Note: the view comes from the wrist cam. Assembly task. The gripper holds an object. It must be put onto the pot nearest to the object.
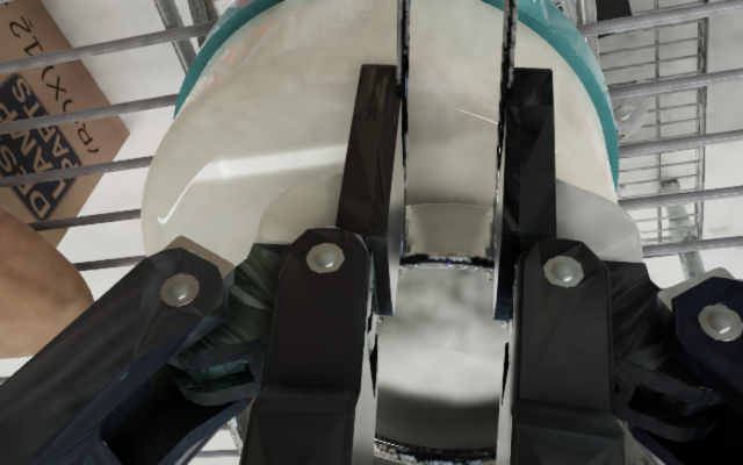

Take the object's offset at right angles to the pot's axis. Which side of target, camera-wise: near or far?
Far.
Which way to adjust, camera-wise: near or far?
Near.
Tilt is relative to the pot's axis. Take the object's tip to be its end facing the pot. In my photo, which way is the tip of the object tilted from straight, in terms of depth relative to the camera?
Away from the camera
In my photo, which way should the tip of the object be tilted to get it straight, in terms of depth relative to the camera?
Toward the camera
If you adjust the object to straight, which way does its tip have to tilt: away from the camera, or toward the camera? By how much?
Toward the camera, 4 degrees
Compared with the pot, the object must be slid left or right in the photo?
Left
